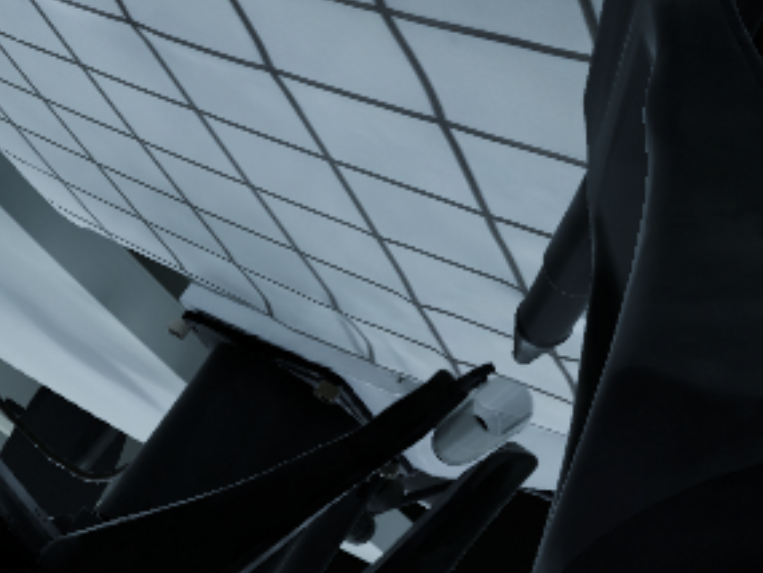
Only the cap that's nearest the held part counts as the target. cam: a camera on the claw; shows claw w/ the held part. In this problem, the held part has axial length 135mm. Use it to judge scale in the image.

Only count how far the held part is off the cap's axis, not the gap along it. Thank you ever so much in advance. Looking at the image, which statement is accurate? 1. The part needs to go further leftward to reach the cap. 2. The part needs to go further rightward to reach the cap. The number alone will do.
1
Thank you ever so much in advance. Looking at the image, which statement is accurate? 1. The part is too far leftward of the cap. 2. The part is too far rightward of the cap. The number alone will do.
2
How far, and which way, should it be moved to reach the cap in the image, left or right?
2.8 mm left
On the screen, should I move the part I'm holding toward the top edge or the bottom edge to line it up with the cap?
bottom
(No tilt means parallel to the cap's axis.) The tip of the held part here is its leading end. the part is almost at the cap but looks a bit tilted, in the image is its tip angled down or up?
its tip is angled down.
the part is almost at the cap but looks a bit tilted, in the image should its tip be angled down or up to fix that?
its tip should be angled up.
